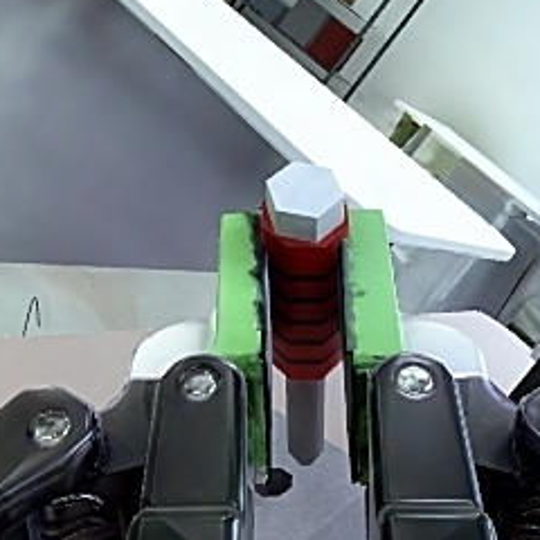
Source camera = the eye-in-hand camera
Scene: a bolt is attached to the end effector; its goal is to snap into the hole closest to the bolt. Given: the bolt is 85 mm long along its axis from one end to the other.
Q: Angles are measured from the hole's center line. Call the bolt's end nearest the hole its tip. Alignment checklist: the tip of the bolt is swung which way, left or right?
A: left
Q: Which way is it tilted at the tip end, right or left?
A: left
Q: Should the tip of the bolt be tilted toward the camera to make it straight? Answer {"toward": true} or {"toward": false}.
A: {"toward": true}
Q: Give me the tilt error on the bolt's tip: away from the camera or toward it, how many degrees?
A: Away from the camera, 25.1°
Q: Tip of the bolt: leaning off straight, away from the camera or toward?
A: Away
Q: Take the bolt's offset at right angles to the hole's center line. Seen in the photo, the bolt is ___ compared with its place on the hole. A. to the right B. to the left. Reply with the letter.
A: A
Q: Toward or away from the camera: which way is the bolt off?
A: Toward the camera
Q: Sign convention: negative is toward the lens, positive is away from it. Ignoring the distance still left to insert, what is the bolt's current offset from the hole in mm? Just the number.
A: -2.3
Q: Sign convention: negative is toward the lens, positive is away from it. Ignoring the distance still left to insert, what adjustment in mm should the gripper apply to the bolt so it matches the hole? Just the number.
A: 2.3
